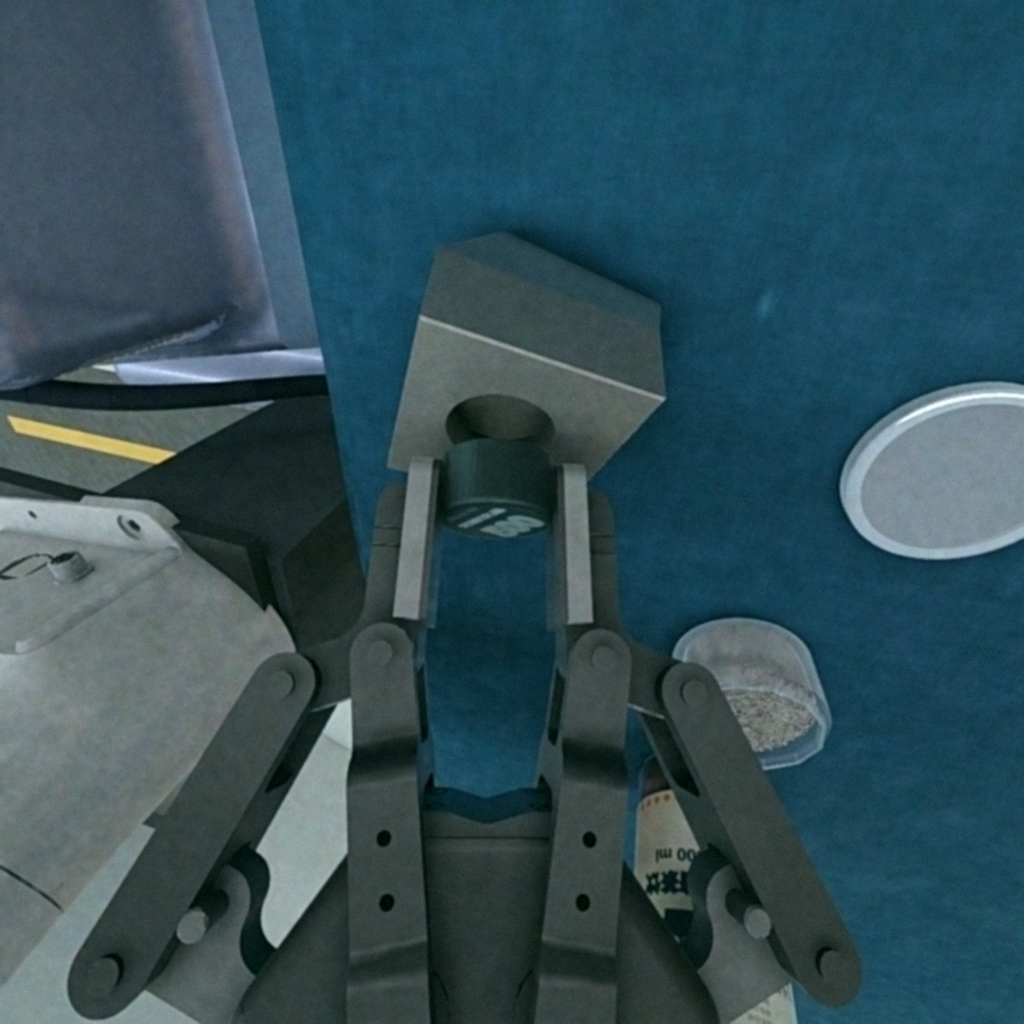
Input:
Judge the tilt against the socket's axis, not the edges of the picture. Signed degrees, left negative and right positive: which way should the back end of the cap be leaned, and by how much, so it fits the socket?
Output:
-4°
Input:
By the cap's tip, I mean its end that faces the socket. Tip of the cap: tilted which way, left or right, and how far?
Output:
4° to the left
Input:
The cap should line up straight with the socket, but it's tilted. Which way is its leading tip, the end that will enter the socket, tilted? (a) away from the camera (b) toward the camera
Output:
b
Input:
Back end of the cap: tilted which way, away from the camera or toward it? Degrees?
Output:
Away from the camera, 9°
